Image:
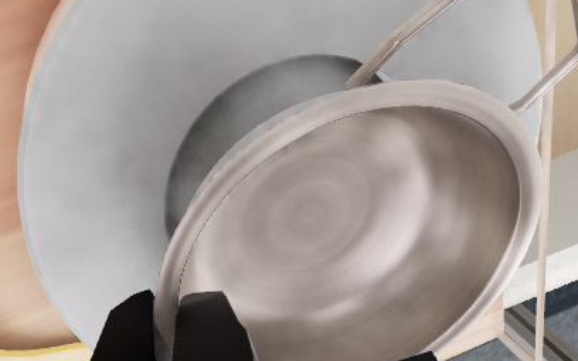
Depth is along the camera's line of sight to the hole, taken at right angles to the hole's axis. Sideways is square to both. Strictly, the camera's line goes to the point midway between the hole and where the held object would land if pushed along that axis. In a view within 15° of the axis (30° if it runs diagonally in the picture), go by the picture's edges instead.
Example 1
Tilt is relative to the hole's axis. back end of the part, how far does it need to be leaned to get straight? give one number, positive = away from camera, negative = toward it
-8°

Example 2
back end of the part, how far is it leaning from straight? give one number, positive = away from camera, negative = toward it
+8°

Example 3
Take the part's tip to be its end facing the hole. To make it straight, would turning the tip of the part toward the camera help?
No
